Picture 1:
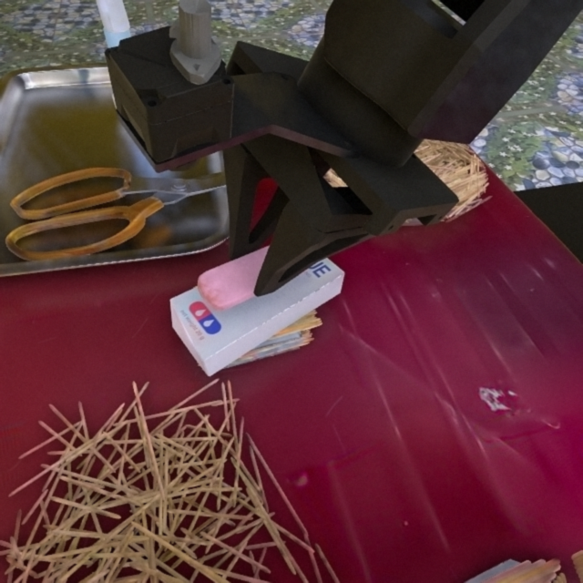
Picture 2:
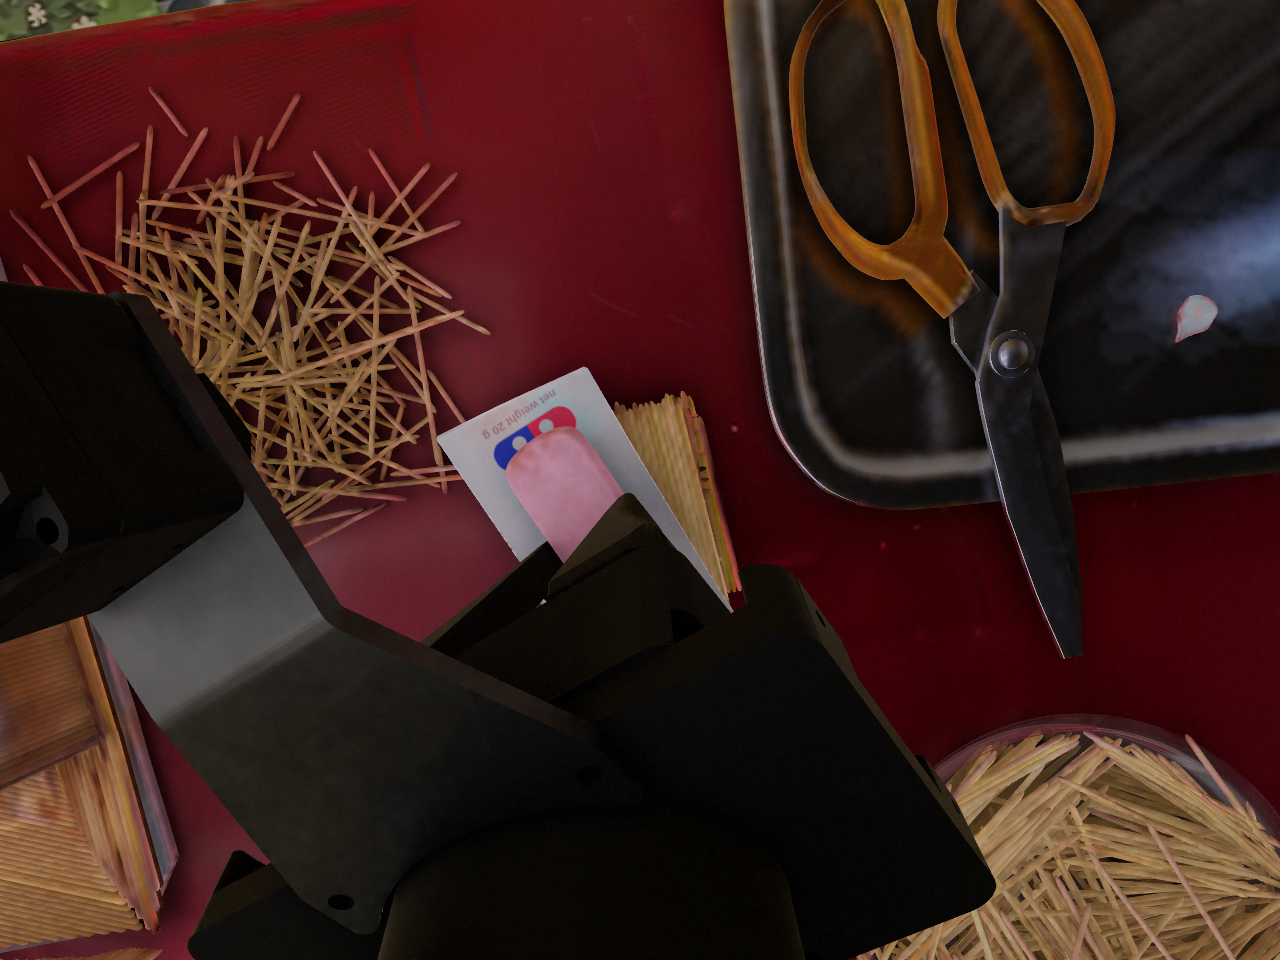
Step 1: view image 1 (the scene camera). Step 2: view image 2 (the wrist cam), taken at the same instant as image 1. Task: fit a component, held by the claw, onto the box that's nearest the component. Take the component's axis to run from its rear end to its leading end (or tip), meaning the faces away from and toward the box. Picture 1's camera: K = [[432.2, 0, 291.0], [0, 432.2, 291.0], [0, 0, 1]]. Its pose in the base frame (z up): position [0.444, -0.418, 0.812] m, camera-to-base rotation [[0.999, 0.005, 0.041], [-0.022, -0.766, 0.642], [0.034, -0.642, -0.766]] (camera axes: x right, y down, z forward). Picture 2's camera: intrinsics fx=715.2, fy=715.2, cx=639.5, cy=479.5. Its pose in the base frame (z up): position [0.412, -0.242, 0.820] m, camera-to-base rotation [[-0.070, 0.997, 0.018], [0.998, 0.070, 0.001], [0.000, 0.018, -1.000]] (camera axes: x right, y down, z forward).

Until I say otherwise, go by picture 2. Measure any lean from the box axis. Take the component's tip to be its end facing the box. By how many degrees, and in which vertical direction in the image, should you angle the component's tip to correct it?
14° down
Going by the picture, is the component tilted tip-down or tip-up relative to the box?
tip-up
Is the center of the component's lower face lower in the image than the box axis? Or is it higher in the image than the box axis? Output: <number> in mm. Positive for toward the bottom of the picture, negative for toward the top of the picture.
-2.2
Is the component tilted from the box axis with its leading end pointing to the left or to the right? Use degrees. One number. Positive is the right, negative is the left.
+7
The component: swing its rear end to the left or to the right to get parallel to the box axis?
Right
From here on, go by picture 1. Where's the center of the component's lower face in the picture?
(252, 276)
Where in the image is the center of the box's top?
(256, 288)
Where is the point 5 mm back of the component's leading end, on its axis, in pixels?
(254, 271)
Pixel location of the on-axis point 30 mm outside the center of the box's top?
(255, 252)
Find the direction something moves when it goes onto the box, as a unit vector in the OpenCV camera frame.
[-0.03, 0.64, 0.77]
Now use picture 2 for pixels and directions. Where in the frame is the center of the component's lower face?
(605, 538)
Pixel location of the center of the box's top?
(604, 542)
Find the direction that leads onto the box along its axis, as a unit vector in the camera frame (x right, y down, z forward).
[0.00, -0.02, 1.00]
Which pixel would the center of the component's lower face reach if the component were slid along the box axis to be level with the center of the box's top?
(606, 535)
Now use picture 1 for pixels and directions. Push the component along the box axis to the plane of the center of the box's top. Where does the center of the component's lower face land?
(252, 287)
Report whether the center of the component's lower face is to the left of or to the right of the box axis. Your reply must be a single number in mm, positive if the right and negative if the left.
-2.2
